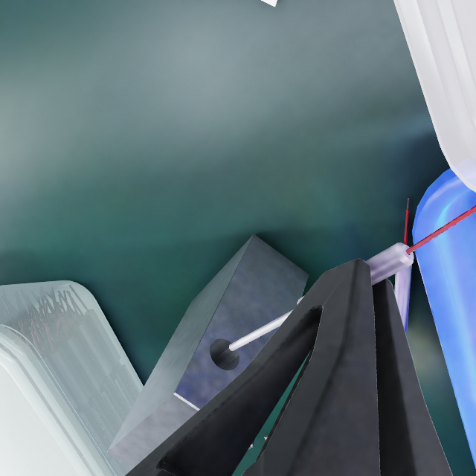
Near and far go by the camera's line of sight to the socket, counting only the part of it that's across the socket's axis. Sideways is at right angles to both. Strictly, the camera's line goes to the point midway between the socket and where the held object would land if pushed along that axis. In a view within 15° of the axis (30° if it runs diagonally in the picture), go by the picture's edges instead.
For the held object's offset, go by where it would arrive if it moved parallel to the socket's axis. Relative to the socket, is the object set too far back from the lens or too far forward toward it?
Too far forward toward the lens, 4.5 mm.

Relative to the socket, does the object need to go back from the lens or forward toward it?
Back from the lens, 4.5 mm.

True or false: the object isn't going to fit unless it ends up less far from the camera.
False

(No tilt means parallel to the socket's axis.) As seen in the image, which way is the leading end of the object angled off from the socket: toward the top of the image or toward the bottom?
top
